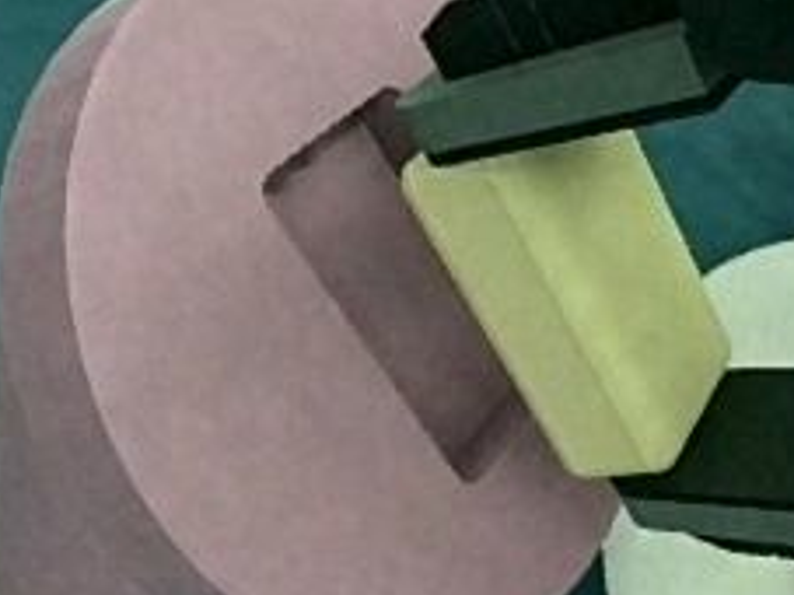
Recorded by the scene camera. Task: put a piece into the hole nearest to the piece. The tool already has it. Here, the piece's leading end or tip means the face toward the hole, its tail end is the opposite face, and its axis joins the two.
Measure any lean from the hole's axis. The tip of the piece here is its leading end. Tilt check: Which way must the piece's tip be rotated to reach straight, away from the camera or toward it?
The tip must be rotated 4° away from the camera.

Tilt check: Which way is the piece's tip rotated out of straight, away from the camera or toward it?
The tip is rotated 4° toward the camera.

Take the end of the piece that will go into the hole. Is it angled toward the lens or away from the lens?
Toward the lens

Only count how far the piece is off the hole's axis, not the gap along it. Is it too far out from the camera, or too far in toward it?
Too far out from the camera, 1 mm.

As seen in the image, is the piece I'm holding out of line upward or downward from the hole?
downward
